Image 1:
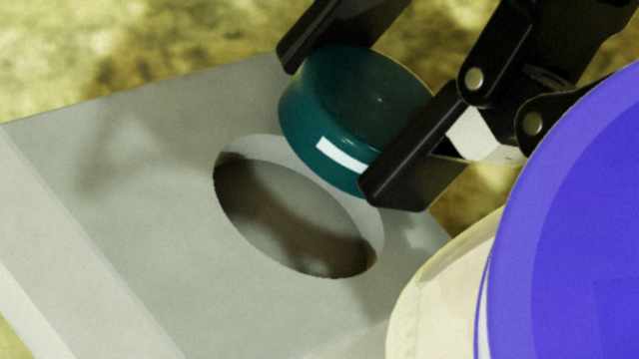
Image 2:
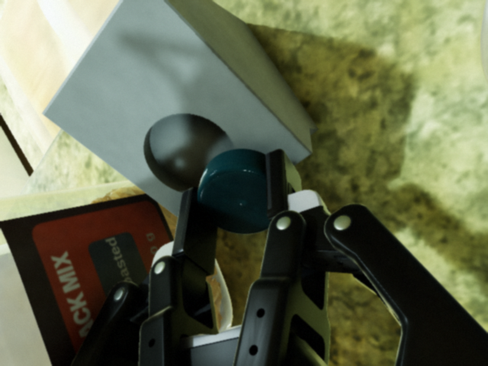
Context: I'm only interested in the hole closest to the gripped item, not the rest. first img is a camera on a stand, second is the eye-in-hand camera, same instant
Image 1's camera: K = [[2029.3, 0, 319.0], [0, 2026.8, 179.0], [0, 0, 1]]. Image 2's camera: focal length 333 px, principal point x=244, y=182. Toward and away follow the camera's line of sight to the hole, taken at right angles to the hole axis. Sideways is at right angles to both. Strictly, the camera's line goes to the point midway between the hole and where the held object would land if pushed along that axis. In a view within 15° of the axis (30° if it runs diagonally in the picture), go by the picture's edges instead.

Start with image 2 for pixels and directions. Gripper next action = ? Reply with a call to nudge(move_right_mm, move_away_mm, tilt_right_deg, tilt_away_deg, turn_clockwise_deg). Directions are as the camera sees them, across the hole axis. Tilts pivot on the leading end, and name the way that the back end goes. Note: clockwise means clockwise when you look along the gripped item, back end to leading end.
nudge(-28.3, -3.9, -1, -1, 0)
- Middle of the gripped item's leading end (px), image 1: x=350, y=140
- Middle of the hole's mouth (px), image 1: x=299, y=204
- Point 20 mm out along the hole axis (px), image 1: x=338, y=147
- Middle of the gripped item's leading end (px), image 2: x=244, y=184
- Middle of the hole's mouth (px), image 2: x=190, y=157
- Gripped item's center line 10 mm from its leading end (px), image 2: x=242, y=197
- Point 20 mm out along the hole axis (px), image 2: x=179, y=181
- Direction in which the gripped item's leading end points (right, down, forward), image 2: [0.09, -0.60, 0.79]
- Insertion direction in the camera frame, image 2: [0.10, -0.58, 0.81]
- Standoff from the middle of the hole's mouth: 3.0 mm
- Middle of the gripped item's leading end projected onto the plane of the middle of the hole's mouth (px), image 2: x=244, y=181
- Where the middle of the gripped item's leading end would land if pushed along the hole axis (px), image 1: x=345, y=148
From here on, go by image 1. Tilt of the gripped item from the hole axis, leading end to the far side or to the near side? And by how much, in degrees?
Near side, 1°
